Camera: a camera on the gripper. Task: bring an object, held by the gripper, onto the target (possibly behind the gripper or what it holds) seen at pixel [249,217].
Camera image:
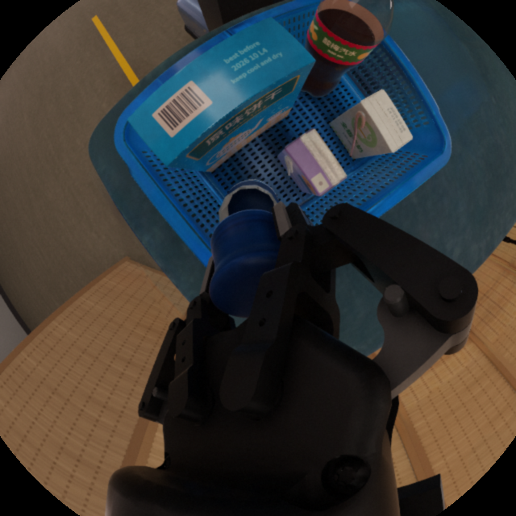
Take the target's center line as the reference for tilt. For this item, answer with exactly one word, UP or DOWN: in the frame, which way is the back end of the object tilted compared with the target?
DOWN
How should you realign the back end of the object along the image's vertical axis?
Tilt it up
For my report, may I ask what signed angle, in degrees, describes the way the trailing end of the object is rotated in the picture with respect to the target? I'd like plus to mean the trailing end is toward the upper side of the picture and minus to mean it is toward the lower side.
-24°
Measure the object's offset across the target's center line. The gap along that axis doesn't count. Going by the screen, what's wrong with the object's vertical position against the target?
It's low
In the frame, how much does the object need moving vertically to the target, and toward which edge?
13.0 mm, toward the top edge
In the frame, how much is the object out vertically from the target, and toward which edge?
13.0 mm, toward the bottom edge
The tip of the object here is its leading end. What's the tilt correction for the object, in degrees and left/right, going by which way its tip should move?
10° right
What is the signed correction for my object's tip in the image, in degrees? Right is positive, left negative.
10°
